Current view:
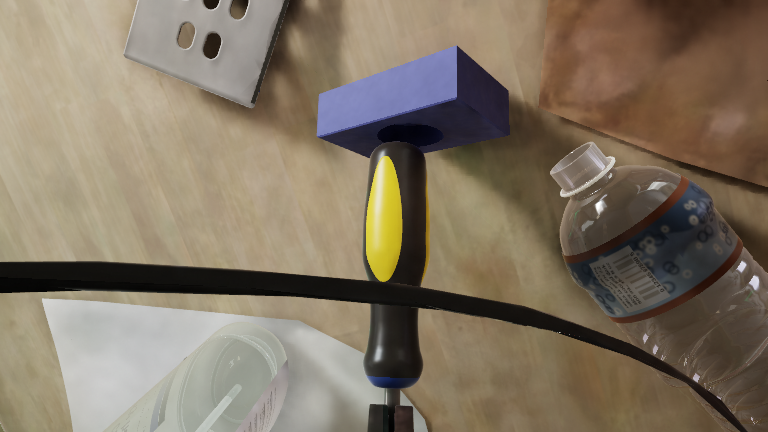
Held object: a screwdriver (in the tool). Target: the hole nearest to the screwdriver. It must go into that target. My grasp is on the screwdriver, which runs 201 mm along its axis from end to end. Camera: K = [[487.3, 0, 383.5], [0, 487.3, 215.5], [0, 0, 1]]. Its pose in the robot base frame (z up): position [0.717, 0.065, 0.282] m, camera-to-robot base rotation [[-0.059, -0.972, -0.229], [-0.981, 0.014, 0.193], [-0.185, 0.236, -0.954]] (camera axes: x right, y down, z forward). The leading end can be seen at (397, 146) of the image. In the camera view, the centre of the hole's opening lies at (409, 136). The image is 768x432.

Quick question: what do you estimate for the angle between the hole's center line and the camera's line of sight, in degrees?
70
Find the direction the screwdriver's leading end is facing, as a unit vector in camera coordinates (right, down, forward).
[0.03, -0.97, 0.26]
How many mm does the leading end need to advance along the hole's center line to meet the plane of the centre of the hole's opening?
4.7 mm
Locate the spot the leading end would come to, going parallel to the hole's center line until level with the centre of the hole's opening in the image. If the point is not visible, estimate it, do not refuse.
(398, 136)
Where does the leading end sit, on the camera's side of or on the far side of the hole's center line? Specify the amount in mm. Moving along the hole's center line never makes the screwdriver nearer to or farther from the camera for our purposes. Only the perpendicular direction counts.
0.1 mm to the far side
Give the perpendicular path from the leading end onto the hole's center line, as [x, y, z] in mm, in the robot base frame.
[-0.3, -5.1, -0.6]
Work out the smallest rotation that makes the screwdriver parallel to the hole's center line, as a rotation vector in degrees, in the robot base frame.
[0, -4, 0]
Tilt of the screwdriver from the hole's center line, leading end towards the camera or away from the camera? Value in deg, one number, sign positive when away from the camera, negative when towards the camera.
4
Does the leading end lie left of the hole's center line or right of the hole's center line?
Left
